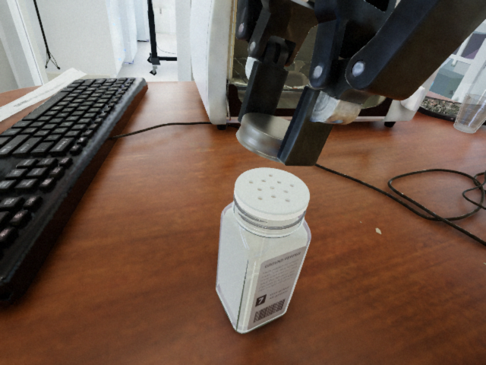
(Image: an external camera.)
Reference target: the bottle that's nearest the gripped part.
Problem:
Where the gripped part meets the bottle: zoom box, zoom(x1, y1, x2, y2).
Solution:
zoom(220, 130, 350, 260)
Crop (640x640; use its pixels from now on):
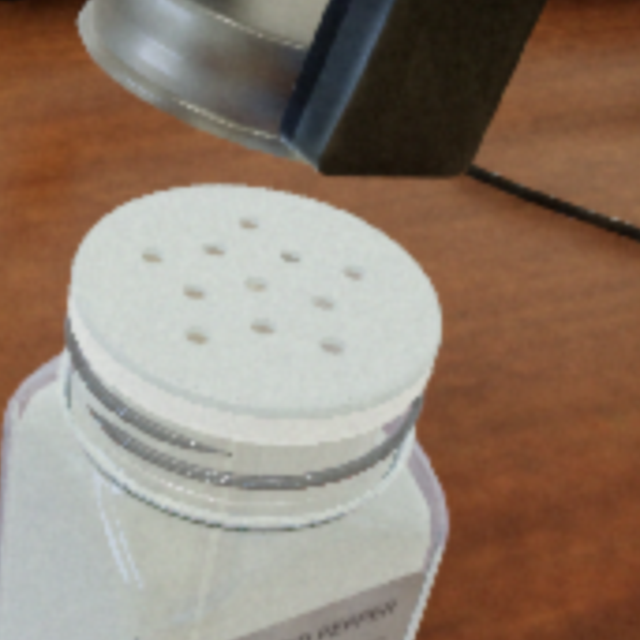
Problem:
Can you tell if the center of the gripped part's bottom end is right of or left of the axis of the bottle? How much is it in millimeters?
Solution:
4.0 mm left
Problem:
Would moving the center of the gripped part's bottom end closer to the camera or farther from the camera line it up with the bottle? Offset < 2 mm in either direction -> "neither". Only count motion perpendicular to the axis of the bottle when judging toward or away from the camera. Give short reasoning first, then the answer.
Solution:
Bottom at [259, 78], bottle at [257, 283]
Gap along the axis ≈ 10.7 mm
Pushed straight on, it lands at [245, 155]
Its miss has a component of 123.5 px farther from the camera
Scale that way ≈ 4.75 px/mm
Offset = 123.5 / 4.75 = 26.0 mm
=> closer
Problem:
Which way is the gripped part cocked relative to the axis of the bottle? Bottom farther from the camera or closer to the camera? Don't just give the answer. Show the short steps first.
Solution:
If it were straight, the gripped part would be seen about 63° from end-on
It's seen about 71° from end-on
Its top leans 71 - 63 = 8° farther from the camera, so its bottom points closer to the camera
=> closer
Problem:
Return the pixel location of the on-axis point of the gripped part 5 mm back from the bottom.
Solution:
[273, 39]
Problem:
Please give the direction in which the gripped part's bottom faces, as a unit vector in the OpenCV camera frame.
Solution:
[-0.28, 0.84, 0.47]
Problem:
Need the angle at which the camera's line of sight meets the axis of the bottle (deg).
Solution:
54
